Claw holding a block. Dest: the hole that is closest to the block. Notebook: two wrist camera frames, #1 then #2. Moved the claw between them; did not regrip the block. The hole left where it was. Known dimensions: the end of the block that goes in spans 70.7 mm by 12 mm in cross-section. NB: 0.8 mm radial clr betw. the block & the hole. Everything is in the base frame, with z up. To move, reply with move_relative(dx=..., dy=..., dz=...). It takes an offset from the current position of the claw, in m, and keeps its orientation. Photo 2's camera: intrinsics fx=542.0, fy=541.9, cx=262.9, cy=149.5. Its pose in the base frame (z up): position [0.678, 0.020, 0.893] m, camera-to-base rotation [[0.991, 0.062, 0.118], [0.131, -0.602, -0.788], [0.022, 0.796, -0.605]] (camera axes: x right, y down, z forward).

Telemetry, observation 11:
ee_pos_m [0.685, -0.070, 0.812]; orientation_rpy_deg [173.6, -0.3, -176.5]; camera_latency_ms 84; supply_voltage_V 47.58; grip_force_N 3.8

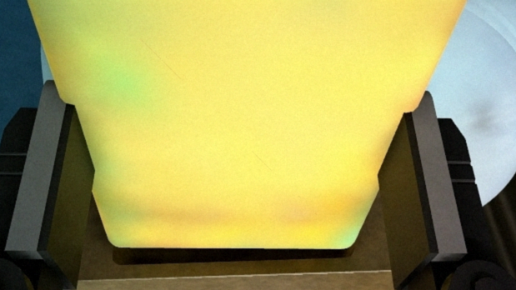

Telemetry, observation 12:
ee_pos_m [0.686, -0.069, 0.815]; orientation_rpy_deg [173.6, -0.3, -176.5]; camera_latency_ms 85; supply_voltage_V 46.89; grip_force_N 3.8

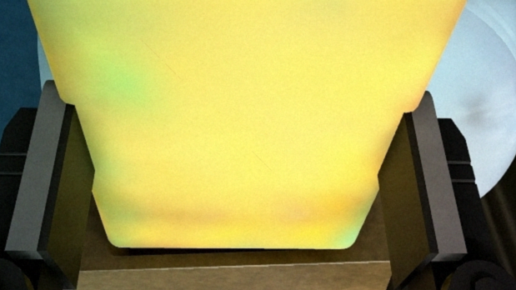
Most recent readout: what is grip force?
3.8 N
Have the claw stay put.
move_relative(dx=0.000, dy=0.000, dz=0.000)
